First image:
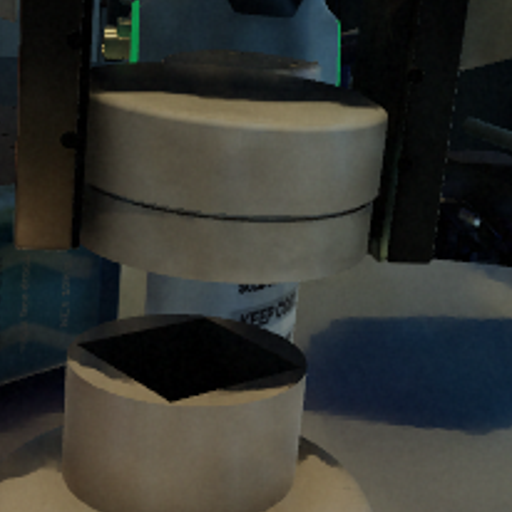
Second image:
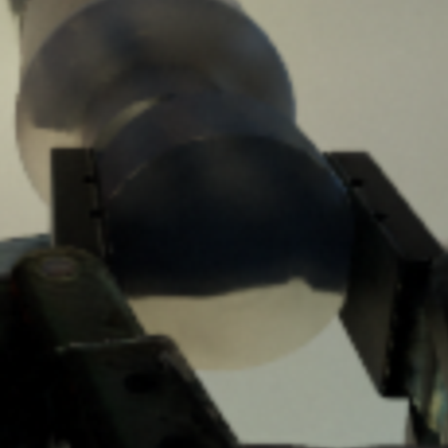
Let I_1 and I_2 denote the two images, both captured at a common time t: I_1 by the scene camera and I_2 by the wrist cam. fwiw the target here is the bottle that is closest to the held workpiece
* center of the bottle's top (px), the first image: (189, 355)
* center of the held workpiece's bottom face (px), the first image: (222, 233)
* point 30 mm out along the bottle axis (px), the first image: (206, 133)
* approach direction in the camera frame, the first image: [-0.13, 0.95, 0.29]
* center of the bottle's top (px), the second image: (171, 176)
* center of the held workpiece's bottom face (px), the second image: (206, 200)
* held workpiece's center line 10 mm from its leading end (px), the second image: (216, 229)
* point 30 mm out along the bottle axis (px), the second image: (196, 257)
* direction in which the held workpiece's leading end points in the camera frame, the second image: [0.00, -0.33, 0.95]
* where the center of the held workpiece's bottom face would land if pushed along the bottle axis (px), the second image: (192, 161)
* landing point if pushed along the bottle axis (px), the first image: (212, 346)
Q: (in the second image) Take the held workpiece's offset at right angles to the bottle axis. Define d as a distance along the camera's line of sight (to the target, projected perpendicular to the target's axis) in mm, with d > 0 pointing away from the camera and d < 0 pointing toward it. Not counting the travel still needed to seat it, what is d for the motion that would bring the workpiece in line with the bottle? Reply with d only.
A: 2
